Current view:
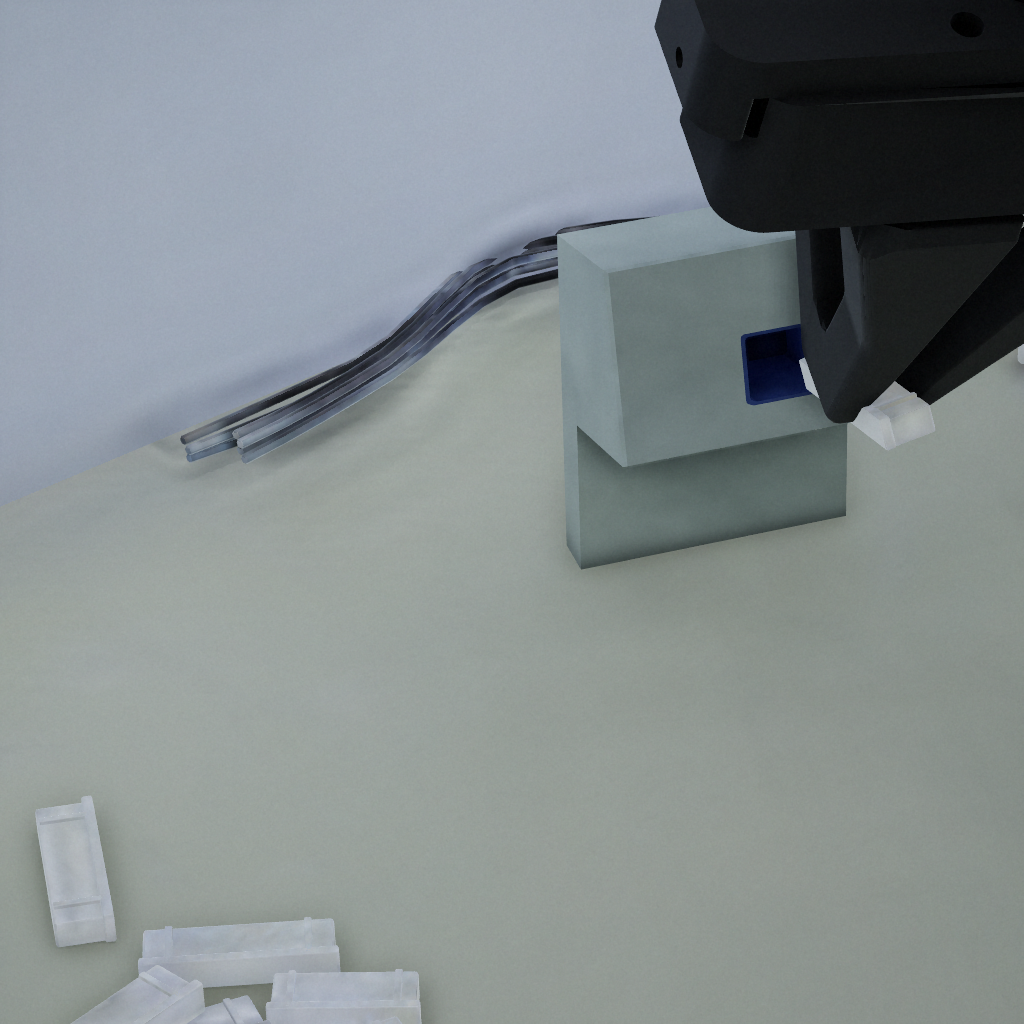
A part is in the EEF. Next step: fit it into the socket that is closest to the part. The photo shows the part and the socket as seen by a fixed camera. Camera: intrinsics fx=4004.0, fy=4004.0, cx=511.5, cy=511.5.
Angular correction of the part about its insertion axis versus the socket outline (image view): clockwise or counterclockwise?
clockwise
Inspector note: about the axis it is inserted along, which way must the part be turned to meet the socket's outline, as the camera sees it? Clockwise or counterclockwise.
clockwise
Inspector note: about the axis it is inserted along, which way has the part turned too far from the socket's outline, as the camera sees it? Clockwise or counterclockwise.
counterclockwise
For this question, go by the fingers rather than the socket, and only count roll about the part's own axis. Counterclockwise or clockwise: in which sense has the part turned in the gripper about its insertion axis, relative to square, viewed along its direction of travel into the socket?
Counterclockwise
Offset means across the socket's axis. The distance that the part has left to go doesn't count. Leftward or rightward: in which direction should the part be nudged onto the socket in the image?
Leftward
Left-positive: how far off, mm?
-3.0 mm
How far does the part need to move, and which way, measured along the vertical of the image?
1.2 mm toward the bottom
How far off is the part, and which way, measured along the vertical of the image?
1.2 mm toward the top
